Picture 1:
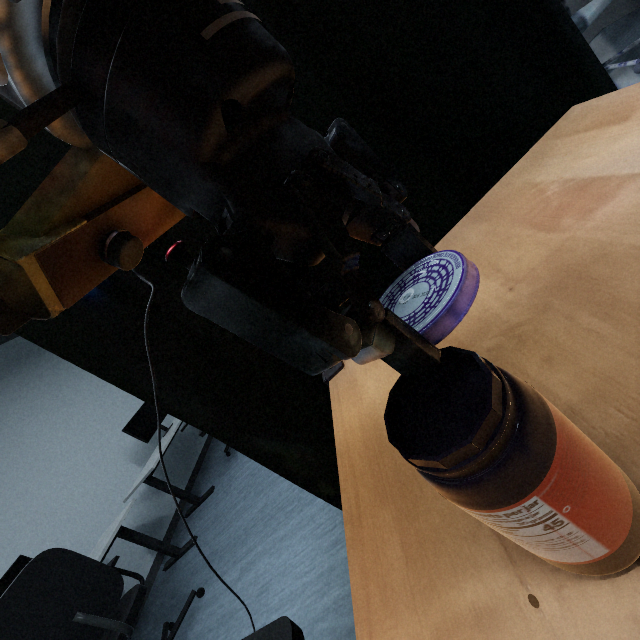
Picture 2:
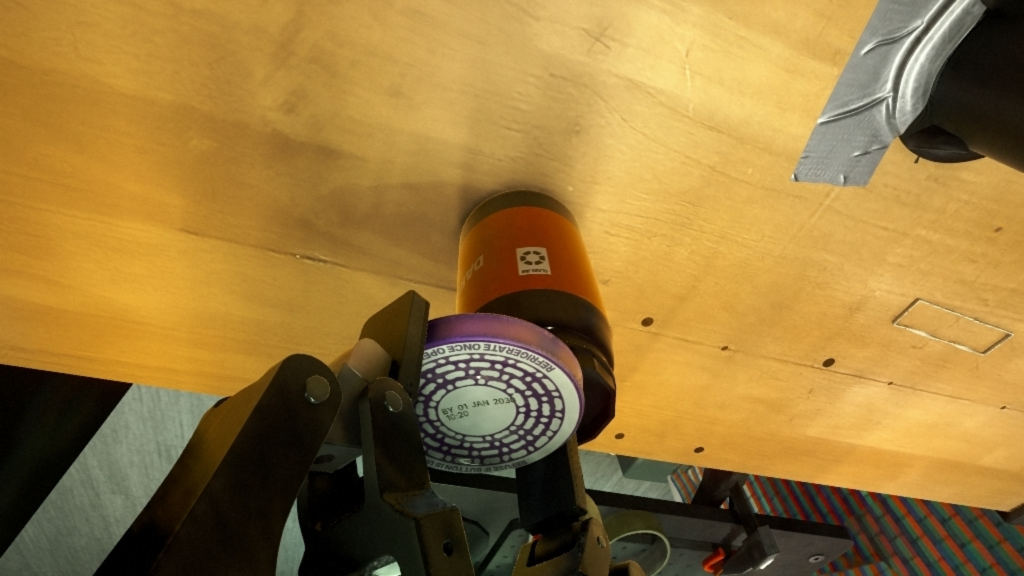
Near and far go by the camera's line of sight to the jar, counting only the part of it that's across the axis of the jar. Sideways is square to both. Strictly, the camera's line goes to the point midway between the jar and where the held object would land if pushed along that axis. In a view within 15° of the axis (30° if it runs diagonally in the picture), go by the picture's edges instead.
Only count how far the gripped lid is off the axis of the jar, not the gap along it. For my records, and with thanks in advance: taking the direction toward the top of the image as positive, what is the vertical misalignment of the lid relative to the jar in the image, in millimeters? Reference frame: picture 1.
+31.6 mm

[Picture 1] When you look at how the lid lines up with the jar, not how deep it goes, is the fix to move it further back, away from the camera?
No
